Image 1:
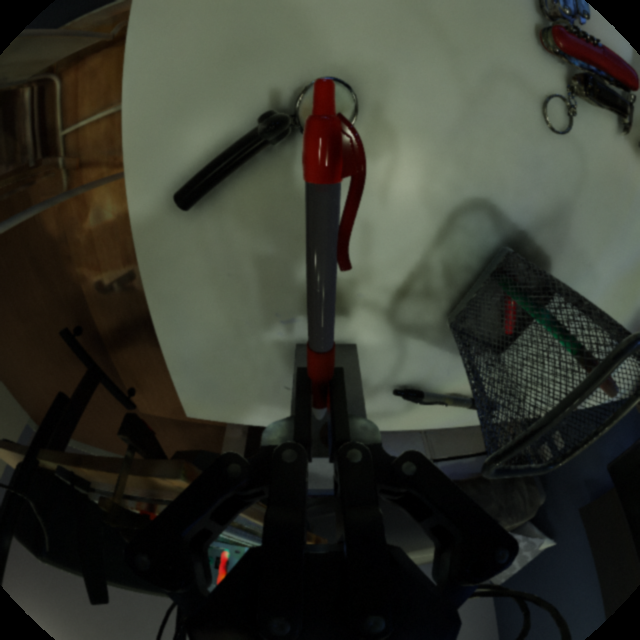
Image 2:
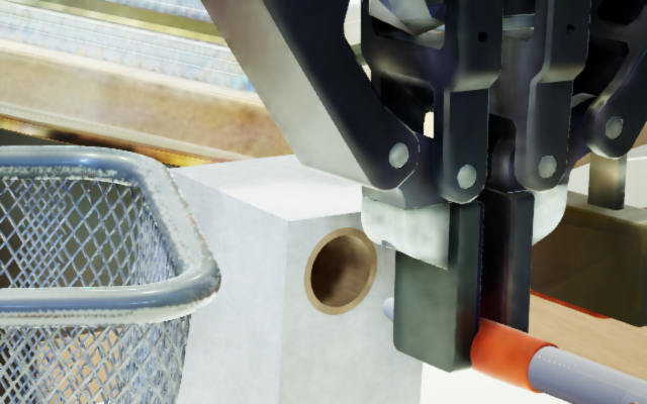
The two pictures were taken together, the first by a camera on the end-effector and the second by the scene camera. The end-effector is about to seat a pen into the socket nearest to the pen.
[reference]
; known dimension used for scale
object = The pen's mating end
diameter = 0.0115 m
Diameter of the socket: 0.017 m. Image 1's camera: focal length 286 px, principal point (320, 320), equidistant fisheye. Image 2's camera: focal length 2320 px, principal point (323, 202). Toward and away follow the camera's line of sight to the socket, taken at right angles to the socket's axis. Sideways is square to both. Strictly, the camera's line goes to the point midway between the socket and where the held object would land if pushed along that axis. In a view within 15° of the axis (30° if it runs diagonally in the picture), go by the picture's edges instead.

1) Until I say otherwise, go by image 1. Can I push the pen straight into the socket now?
No. Swing the pen's tail end 2° away from the camera, pivoting on its leading end. Move the pen 11 mm right and 7 mm towards the camera. Then push it straight in.
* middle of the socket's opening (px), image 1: (339, 434)
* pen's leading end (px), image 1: (319, 416)
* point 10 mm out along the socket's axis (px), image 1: (340, 424)
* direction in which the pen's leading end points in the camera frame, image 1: [-0.01, 0.76, 0.64]
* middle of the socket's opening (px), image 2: (341, 271)
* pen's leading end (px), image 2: (388, 306)
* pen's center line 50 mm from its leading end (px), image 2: (532, 362)
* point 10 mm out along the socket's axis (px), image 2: (367, 283)
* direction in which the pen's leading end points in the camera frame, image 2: [-0.58, -0.20, 0.79]
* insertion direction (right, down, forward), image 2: [-0.58, -0.24, 0.78]
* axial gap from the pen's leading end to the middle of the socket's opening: 5 mm
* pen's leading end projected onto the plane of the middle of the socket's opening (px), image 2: (375, 300)
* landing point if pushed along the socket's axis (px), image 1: (319, 421)
